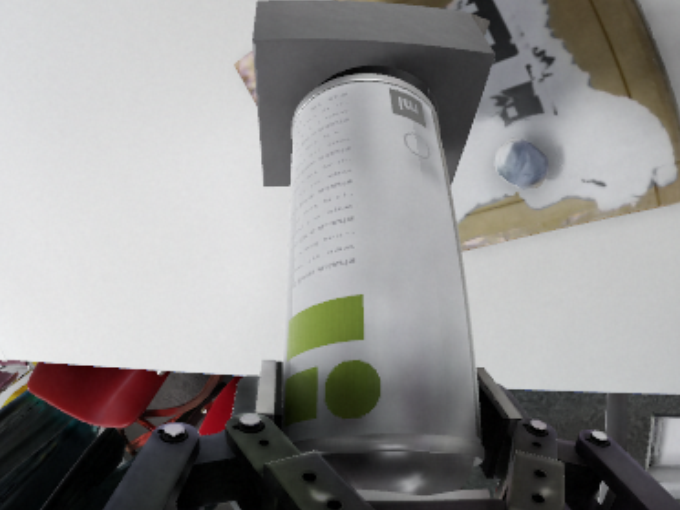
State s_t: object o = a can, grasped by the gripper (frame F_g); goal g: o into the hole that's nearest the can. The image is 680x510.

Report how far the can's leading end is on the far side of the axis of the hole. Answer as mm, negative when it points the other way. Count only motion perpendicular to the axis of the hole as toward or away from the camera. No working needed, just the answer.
-8.2

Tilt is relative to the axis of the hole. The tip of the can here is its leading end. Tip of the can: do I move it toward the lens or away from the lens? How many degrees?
Away from the lens, 3°

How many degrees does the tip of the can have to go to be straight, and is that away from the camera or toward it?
3°, away from the camera

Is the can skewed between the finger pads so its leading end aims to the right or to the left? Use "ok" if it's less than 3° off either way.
ok

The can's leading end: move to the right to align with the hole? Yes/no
Yes

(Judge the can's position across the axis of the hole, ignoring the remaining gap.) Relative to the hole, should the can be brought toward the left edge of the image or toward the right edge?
It should be brought toward the right edge.

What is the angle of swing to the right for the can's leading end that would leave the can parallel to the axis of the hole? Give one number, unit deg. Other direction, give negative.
-3

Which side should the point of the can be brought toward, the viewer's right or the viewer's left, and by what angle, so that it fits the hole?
The viewer's left, 3°
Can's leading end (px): (365, 131)
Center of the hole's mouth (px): (370, 122)
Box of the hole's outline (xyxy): [301, 65, 438, 170]
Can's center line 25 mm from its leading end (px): (368, 171)
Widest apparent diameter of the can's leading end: 146 px
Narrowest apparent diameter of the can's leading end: 104 px
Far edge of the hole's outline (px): (378, 169)
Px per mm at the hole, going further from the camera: 1.6
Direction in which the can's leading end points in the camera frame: [0.04, -0.94, 0.35]
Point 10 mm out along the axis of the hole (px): (373, 135)
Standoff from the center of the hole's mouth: 15.7 mm
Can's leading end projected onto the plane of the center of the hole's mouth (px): (361, 110)
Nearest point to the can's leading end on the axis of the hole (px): (374, 143)
